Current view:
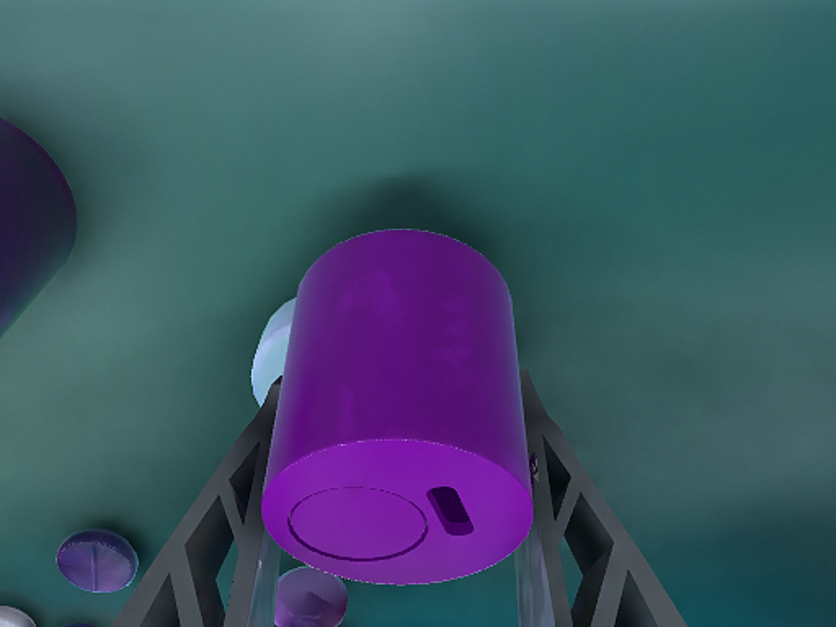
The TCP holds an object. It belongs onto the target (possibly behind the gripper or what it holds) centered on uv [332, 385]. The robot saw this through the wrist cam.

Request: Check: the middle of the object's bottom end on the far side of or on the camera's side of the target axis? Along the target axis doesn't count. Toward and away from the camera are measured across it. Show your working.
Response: Leading end at [403, 312], target at [332, 385]
Gap along the axis ≈ 4.2 mm
Pushed straight on, it lands at [404, 296]
Its miss has a component of 97.5 px towards the camera
Scale that way ≈ 6.19 px/mm
Offset = 97.5 / 6.19 = 15.8 mm
So: Camera's side

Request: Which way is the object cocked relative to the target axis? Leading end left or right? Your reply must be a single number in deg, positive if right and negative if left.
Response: -2

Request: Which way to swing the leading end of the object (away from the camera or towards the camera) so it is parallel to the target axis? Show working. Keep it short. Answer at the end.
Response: If it were straight, the object would be seen about 30° from end-on
It's seen about 44° from end-on
Its tail end leans 44 - 30 = 14° away from the camera, so its leading end points towards the camera
So: Away
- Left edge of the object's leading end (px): [295, 301]
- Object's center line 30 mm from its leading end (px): [397, 520]
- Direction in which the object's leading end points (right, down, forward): [0.01, -0.70, 0.71]
